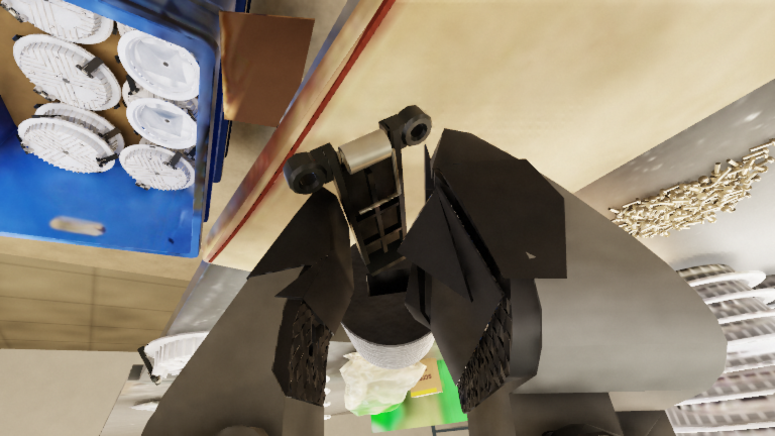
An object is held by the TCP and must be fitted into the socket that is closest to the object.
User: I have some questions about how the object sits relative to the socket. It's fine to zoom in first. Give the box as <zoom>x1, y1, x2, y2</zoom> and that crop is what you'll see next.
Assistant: <zoom>260, 120, 520, 380</zoom>
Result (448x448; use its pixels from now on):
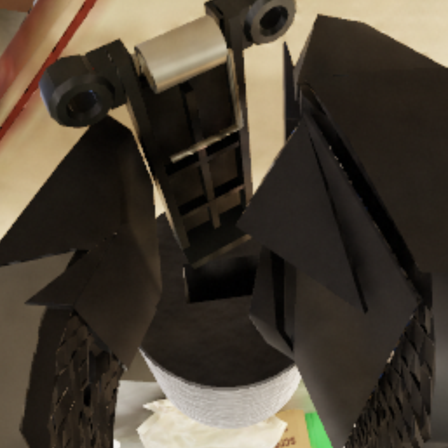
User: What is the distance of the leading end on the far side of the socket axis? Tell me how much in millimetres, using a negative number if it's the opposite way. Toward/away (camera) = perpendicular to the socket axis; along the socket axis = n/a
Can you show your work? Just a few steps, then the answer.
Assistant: Leading end at [219, 236], socket at [225, 278]
Gap along the axis ≈ 11.8 mm
Pushed straight in, it lands at [221, 263]
Its miss has a component of 15.4 px away from the camera
Scale that way ≈ 4.57 px/mm
Offset = 15.4 / 4.57 = 3.4 mm
Answer: 3.4
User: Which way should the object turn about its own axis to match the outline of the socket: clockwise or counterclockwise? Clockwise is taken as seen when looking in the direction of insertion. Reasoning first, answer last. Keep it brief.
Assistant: Across its leading end, its midline runs from [184, 255] to [253, 218]
Matched to the socket, that would run from [180, 242] to [258, 230]
So it's rolled about 21° counterclockwise
Answer: Clockwise
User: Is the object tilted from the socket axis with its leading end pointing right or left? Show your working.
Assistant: Leading end at [219, 236]
30 mm back along its center line: [199, 139]
If it were straight, that would be at [213, 134]
The difference has a component of 14.0 px left
At about 7.28 px/mm, that's 14.0 / 7.28 = 1.9 mm
Its rear end leans asin(1.9 / 30) = 4° that way, so its leading end points right
Answer: Right
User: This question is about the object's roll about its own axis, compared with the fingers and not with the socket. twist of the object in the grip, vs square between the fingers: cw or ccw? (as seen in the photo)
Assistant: ccw
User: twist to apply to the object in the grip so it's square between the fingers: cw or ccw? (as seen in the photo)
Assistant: cw
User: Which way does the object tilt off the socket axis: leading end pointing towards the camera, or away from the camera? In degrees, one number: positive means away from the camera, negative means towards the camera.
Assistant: 1
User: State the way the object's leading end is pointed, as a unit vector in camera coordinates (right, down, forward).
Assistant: [0.09, 0.56, 0.82]
